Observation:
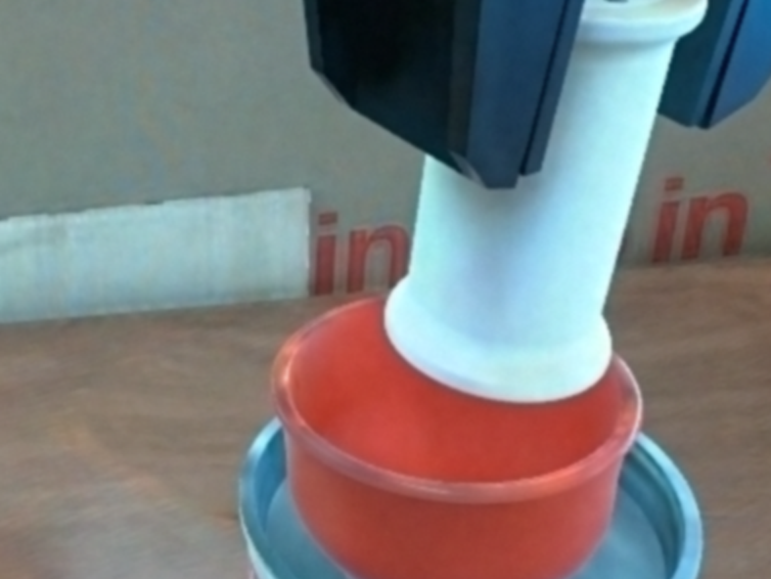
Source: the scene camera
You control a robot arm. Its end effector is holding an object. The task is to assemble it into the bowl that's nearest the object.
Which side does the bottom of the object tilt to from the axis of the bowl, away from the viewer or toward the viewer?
Away
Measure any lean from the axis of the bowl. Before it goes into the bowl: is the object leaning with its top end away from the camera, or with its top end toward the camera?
toward
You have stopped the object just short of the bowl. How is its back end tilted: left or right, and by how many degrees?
Right, 6°
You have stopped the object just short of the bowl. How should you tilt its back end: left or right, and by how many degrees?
Left, 6°
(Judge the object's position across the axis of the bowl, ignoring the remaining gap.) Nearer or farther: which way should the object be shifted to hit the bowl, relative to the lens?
Nearer
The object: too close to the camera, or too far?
Too far
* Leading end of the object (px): [494, 332]
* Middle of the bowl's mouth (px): [449, 375]
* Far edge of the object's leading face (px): [496, 275]
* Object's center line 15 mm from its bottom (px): [514, 237]
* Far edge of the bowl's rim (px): [456, 296]
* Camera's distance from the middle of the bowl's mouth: 14.7 cm
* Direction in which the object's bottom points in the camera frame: [-0.02, 0.87, 0.50]
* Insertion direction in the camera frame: [0.06, 0.90, 0.42]
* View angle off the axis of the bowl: 57°
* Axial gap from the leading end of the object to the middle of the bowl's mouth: 3.0 mm
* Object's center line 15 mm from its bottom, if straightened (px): [500, 232]
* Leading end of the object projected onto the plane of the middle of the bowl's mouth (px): [493, 351]
